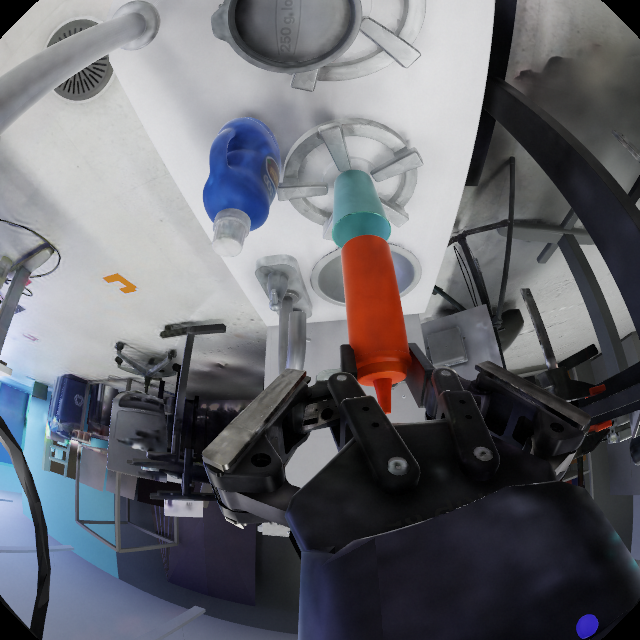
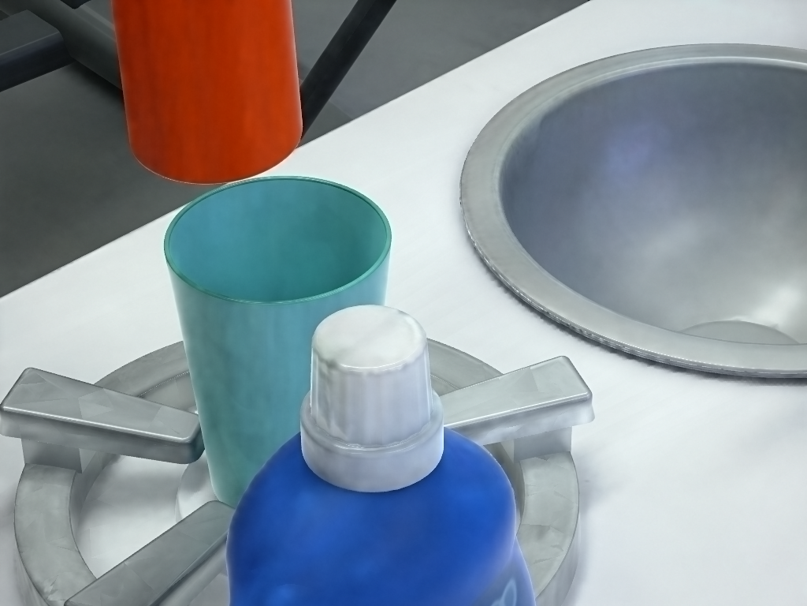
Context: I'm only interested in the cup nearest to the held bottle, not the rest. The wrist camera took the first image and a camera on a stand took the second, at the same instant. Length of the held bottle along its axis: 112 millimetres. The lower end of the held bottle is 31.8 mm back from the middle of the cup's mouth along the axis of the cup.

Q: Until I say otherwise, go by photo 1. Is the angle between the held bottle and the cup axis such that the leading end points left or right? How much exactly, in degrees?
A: 0°
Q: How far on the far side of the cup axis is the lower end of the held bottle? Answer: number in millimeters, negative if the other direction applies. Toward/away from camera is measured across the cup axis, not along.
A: -15
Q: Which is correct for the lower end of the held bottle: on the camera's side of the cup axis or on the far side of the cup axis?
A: Camera's side
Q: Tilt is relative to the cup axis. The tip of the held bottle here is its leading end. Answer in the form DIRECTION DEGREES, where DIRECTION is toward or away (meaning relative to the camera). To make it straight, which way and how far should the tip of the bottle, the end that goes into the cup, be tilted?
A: toward 2
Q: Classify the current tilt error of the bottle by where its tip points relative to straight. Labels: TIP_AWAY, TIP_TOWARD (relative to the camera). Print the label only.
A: TIP_AWAY
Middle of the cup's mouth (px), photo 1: (361, 233)
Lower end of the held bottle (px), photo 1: (365, 251)
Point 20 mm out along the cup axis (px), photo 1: (364, 252)
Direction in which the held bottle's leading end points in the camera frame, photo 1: [-0.02, -0.87, 0.49]
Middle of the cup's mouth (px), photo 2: (277, 237)
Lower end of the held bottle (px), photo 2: (216, 137)
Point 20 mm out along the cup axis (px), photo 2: (273, 158)
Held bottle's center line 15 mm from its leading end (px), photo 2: (209, 74)
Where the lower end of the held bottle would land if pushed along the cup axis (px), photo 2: (225, 266)
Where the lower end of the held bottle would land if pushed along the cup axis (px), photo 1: (360, 220)
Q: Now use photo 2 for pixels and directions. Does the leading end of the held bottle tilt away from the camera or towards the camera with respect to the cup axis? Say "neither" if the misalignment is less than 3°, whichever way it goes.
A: neither
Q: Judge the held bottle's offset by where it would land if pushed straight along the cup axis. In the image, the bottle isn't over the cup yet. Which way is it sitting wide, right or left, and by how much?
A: Left, 11 mm
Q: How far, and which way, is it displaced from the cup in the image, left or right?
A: 11 mm left
